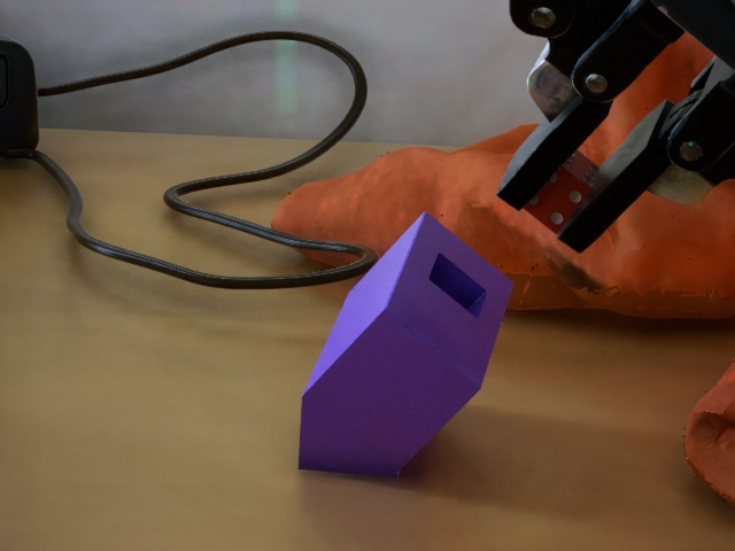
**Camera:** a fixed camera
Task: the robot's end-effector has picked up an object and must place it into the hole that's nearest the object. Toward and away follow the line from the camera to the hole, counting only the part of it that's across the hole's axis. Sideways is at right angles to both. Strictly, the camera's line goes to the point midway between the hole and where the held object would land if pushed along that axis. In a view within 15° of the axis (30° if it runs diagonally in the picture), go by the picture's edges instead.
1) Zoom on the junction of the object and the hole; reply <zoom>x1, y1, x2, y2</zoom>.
<zoom>410, 80, 670, 340</zoom>
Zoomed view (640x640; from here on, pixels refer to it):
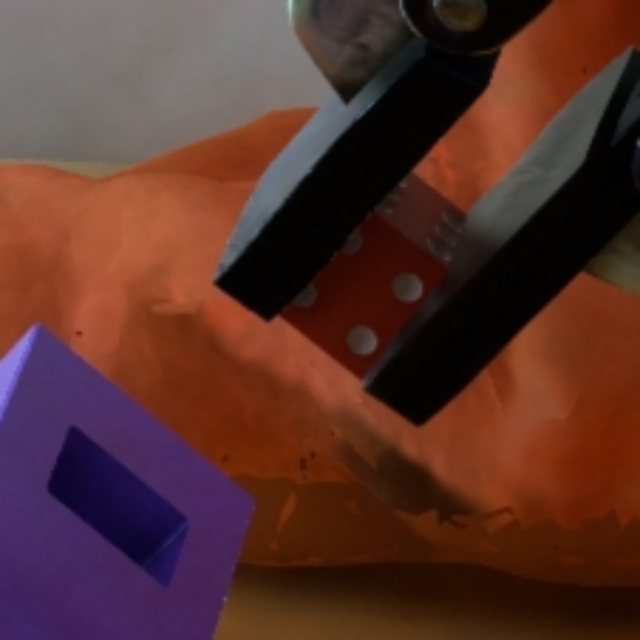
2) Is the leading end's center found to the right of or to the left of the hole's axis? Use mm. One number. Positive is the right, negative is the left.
2.0
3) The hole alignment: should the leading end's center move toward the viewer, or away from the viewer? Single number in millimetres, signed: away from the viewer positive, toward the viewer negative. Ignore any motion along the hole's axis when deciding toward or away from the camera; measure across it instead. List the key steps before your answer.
Leading end at (327, 317), hole at (119, 505)
Gap along the axis ≈ 27.4 mm
Pushed straight in, it lands at (149, 502)
Its miss has a component of 23.5 px away from the viewer
Scale that way ≈ 4.31 px/mm
Offset = 23.5 / 4.31 = 5.5 mm
Answer: -5.5
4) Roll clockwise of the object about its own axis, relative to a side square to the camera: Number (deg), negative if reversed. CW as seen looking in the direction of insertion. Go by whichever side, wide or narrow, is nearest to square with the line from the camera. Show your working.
Across its leading end, its midline runs from (268, 270) to (387, 364)
Square to the camera, that would run from (269, 268) to (385, 366)
So it's rolled about 5° anticlockwise
Answer: -5
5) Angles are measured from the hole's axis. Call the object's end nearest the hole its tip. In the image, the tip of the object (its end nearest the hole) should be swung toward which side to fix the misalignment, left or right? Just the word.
left
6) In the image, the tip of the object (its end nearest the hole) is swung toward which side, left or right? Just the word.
right
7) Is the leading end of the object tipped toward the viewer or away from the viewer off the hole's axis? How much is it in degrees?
away, 2°
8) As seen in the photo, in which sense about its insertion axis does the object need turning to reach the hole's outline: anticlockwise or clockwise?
anticlockwise
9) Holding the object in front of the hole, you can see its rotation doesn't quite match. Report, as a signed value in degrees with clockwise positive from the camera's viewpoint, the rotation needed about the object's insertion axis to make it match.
-5 degrees
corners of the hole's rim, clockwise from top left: (71, 422), (190, 520), (167, 589), (45, 489)
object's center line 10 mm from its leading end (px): (389, 245)
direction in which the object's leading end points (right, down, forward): [-0.55, 0.68, 0.48]
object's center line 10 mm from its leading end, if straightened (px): (394, 248)
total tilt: 4°
